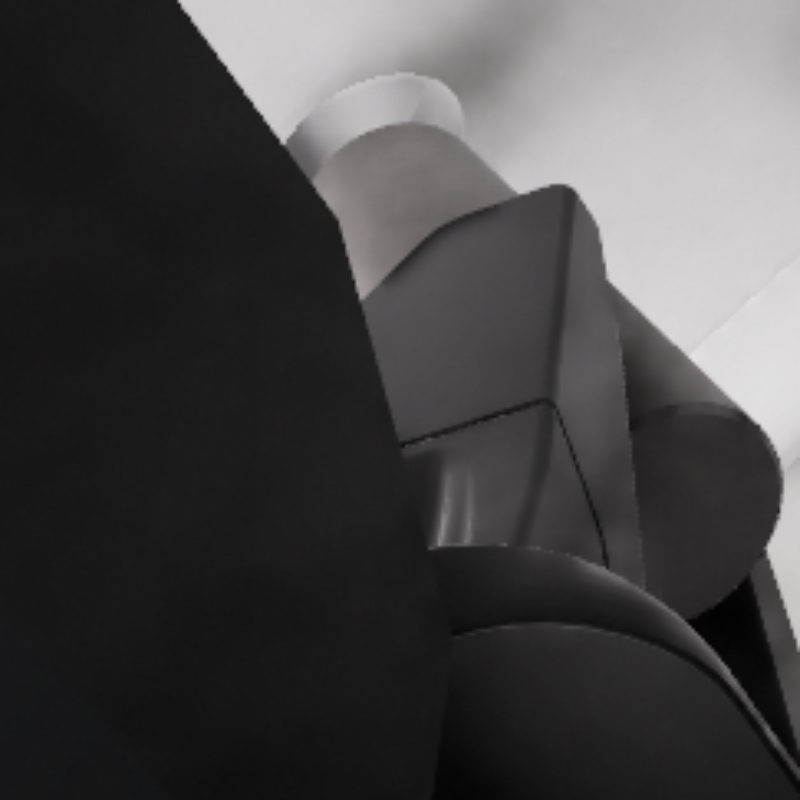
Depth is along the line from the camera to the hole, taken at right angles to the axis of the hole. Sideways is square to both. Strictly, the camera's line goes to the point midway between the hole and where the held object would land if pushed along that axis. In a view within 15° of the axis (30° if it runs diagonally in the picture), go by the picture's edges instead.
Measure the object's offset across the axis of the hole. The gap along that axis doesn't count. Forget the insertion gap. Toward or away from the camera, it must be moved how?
Away from the camera
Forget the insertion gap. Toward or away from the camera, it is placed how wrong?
Too much toward the camera
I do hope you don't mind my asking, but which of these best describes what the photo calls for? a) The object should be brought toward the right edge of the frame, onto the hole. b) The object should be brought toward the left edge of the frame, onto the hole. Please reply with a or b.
a
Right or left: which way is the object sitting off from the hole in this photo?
left
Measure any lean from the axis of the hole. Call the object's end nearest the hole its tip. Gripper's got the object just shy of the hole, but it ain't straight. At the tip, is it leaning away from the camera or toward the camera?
Away
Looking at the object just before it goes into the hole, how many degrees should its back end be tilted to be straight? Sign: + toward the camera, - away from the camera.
-20.0°
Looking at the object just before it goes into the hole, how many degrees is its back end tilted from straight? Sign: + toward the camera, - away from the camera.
+20.0°
